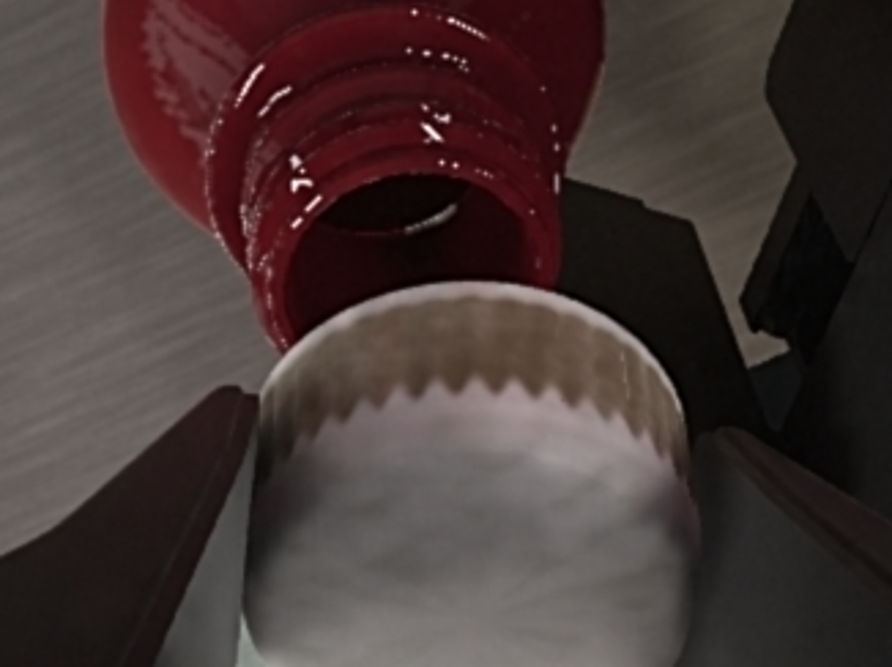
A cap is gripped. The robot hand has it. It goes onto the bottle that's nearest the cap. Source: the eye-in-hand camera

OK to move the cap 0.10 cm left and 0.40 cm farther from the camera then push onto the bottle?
Not yet. Swing the cap's rear end 7° right and 4° closer to the camera, pivoting on its leading end. Then make that move, and slide it straight on.
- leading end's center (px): [466, 454]
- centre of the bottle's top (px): [413, 287]
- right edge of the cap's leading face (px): [684, 422]
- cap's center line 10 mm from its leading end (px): [471, 558]
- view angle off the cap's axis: 42°
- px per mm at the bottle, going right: 11.9
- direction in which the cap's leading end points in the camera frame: [-0.03, -0.63, 0.78]
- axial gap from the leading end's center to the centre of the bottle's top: 2.90 cm
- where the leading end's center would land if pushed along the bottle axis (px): [416, 244]
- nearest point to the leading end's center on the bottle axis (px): [462, 501]
